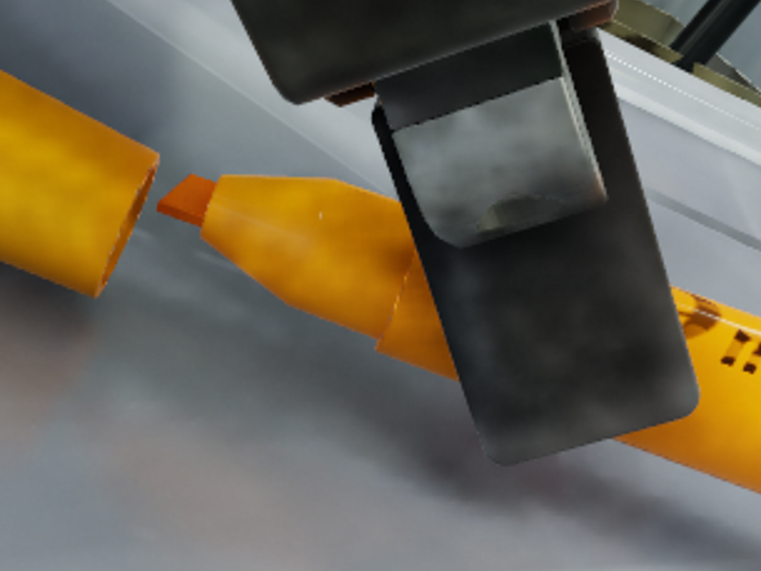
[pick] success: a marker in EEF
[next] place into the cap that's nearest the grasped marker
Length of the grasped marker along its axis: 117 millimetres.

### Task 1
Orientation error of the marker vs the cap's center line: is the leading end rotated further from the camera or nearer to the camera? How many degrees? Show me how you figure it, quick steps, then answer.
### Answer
Leading end at (162, 193)
50 mm back along its center line: (614, 358)
If it were straight, that would be at (595, 394)
The difference has a component of 3.4 px nearer to the camera
At about 2.08 px/mm, that's 3.4 / 2.08 = 1.6 mm
Its back end leans asin(1.6 / 50) = 2° that way, so its leading end points further from the camera
So: Further, 2°

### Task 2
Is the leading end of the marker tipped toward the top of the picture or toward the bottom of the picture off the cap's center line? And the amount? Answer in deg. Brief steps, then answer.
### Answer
Leading end at (162, 193)
50 mm back along its center line: (614, 358)
If it were straight, that would be at (595, 394)
The difference has a component of 40.2 px toward the top of the picture
At about 9.5 px/mm, that's 40.2 / 9.5 = 4.2 mm
Its back end leans asin(4.2 / 50) = 5° that way, so its leading end points toward the bottom of the picture
So: Down, 5°

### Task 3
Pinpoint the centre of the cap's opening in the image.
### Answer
(128, 226)

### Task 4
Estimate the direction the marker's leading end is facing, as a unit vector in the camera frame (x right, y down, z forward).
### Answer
[-0.94, -0.33, -0.08]

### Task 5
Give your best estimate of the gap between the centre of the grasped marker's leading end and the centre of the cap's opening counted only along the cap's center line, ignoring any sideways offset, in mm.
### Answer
1.6 mm

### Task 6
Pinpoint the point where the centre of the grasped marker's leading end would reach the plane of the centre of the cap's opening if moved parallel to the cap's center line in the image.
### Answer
(148, 186)
